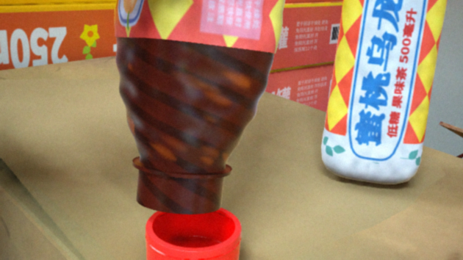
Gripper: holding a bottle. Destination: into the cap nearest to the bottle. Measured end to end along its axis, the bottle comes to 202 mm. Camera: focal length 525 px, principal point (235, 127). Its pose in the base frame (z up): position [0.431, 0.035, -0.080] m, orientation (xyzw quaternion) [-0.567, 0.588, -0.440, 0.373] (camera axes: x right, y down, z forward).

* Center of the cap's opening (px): (193, 225)
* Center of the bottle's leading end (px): (179, 201)
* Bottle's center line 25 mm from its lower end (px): (185, 140)
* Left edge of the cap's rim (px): (152, 224)
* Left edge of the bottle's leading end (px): (136, 198)
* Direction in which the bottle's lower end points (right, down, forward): [-0.10, 0.99, 0.11]
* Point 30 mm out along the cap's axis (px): (196, 159)
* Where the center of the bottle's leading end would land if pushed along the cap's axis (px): (178, 231)

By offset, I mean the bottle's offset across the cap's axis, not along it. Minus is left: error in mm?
-6.3 mm

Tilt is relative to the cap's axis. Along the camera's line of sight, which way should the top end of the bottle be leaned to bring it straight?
Toward the camera

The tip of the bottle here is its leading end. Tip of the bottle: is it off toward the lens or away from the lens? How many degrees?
Toward the lens, 13°

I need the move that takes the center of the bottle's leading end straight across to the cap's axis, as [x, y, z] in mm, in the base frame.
[4.9, -6.4, 0.0]

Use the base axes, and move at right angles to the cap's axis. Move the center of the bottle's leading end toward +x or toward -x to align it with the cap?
+x

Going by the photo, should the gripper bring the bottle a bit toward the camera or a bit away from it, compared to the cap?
A bit away from the camera, 5.0 mm.

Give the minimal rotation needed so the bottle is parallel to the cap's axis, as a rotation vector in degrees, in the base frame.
[-4, -13, 0]

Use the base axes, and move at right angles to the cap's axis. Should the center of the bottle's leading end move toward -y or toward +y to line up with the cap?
-y
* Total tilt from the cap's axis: 13°
